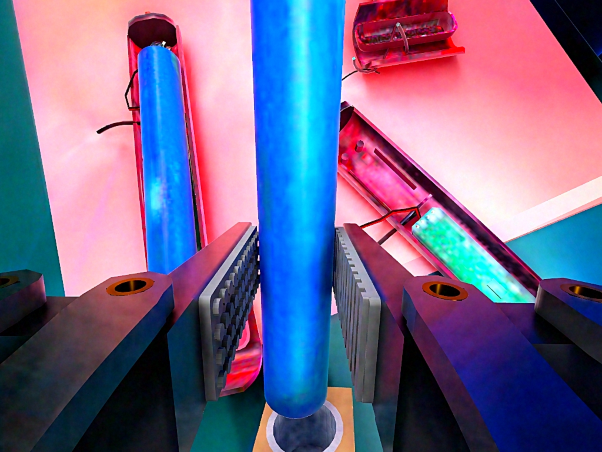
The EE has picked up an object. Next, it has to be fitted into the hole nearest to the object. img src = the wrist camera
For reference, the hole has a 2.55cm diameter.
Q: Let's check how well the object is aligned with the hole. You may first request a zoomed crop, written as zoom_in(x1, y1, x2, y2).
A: zoom_in(90, 102, 440, 452)
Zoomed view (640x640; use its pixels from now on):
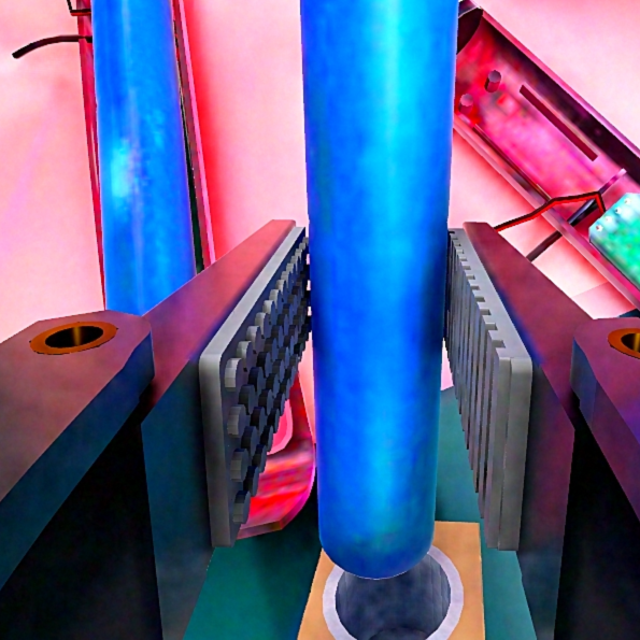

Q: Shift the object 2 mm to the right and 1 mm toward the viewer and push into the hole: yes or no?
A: No. Swing the object's back end 4 degrees to the left and 3 degrees away from the viewer, pivoting on its leading end. Then make that move, and slide it straight in.
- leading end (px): [376, 533]
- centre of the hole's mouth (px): [392, 592]
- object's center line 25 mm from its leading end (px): [377, 436]
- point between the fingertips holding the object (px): [378, 285]
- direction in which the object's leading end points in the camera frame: [-0.01, 0.95, 0.31]
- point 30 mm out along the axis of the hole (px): [383, 478]
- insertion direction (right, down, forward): [0.07, 0.96, 0.27]
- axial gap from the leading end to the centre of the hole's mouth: 16 mm
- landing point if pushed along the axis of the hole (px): [381, 590]
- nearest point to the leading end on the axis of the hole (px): [388, 535]
